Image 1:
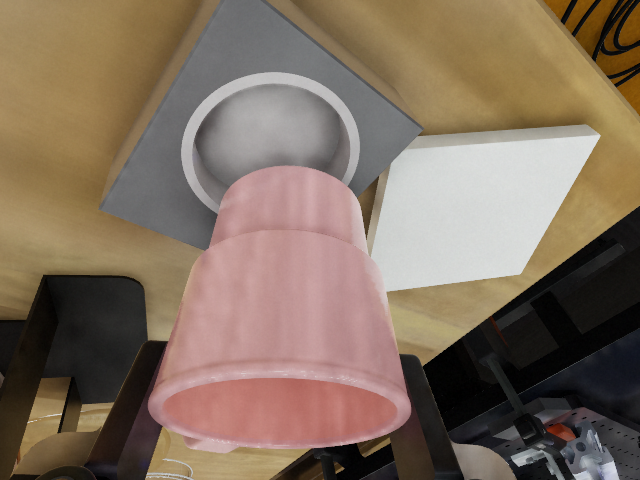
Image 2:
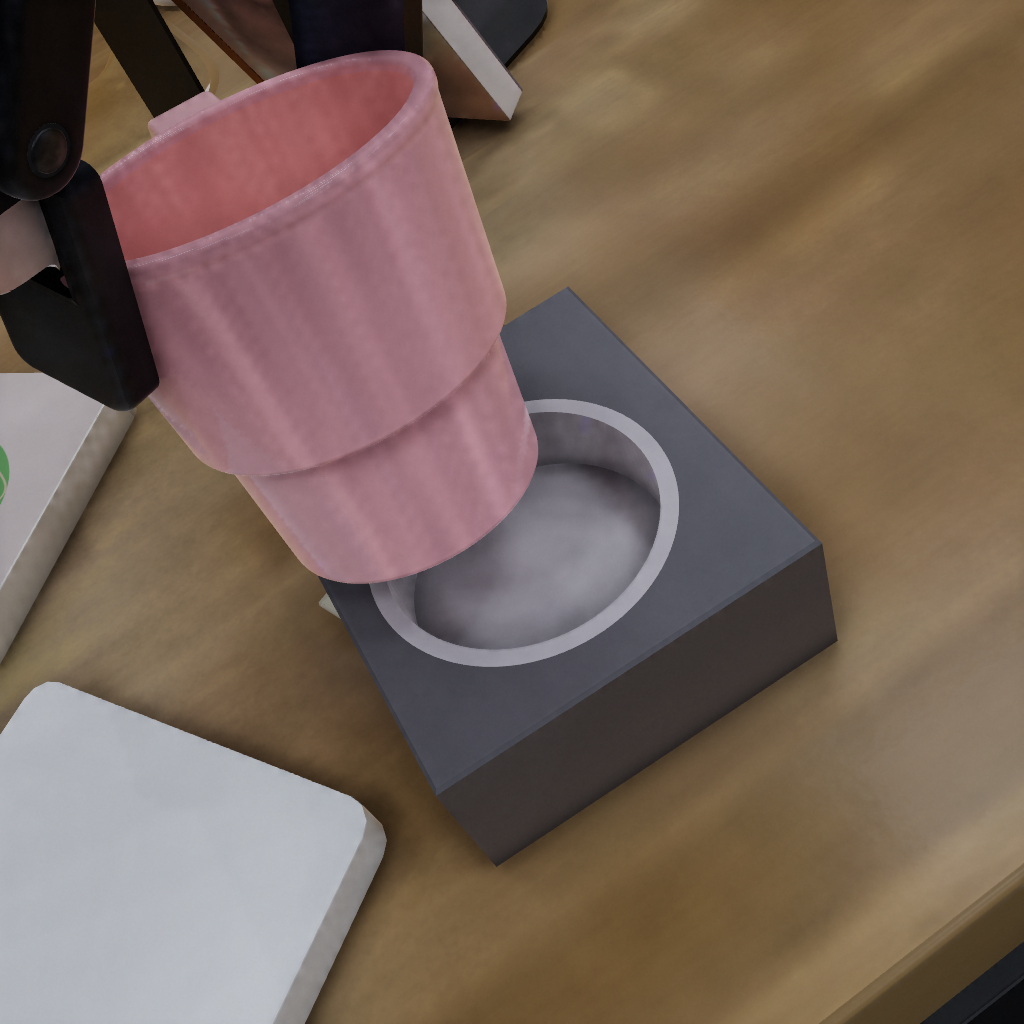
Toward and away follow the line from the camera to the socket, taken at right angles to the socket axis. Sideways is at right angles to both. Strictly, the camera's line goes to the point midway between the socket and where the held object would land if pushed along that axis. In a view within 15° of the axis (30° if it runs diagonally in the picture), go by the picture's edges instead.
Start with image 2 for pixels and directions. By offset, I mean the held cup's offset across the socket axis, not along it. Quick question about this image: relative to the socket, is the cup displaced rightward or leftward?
It's displaced leftward.
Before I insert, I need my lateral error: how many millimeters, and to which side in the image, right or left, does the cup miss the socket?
13.2 mm, left
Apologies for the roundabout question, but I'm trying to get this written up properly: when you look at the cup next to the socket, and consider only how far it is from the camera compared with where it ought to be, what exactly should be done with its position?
Move it closer to the camera
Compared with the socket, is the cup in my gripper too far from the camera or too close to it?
It's too far from the camera.
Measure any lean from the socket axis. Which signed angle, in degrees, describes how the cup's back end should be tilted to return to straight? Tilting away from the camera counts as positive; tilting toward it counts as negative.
-13°
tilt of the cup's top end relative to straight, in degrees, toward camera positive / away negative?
-13°
